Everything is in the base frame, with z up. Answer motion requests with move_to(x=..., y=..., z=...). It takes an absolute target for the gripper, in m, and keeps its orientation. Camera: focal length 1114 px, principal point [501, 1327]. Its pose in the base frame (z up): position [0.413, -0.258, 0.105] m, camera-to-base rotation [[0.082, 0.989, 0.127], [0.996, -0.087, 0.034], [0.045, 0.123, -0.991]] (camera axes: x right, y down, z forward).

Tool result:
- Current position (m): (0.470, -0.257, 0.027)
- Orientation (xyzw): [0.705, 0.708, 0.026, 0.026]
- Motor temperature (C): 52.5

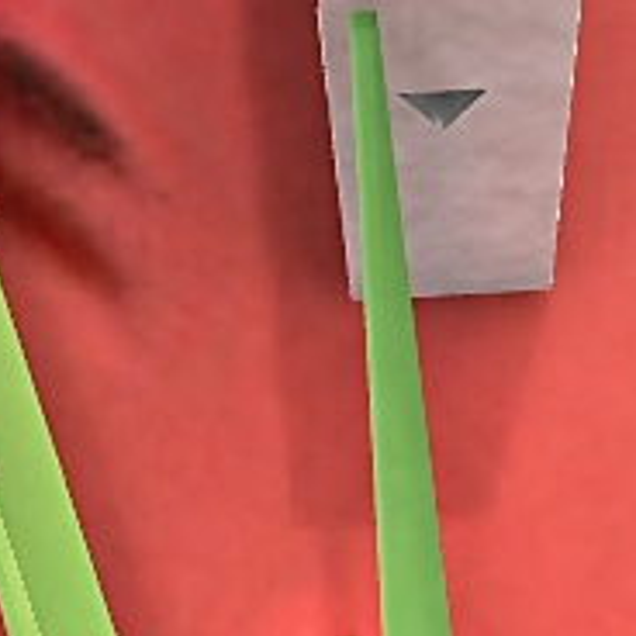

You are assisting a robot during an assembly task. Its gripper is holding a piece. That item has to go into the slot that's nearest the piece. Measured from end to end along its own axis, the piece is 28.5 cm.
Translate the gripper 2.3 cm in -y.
move_to(x=0.470, y=-0.280, z=0.027)

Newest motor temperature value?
52.5 C
